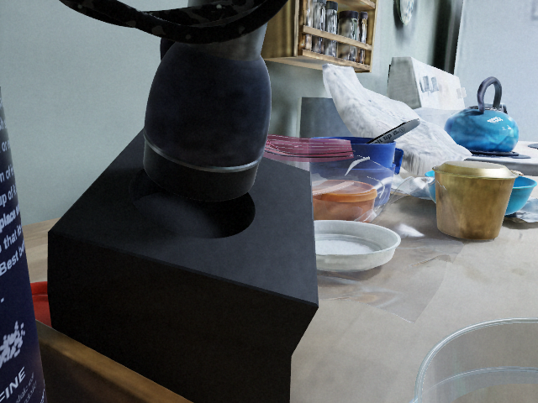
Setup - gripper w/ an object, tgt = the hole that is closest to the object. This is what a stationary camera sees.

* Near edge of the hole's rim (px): (185, 236)
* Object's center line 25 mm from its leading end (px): (210, 109)
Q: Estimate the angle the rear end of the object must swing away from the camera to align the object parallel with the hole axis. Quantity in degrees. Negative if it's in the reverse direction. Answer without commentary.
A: 0.3
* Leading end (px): (200, 170)
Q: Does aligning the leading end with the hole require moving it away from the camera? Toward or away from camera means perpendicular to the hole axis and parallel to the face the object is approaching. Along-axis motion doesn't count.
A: No
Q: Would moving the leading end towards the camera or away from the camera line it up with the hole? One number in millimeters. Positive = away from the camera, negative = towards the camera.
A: -3.1
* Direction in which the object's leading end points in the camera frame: [-0.24, 0.81, 0.54]
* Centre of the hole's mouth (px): (194, 196)
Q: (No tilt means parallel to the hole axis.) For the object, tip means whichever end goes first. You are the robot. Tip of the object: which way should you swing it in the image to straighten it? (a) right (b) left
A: b
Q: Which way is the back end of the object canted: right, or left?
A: It's canted left.
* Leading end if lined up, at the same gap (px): (200, 174)
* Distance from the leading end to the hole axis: 3.1 mm
